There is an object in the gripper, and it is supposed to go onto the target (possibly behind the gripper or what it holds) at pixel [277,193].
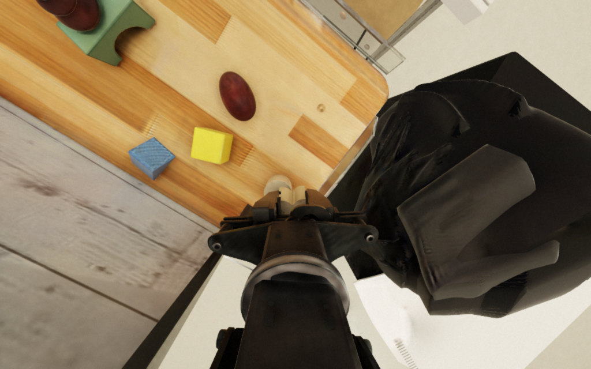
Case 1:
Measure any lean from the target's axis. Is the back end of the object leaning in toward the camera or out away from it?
away
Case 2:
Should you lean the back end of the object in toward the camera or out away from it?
toward
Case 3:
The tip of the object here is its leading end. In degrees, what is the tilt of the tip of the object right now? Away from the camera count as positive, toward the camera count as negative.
-11°
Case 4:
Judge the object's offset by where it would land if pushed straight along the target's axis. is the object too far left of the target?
no
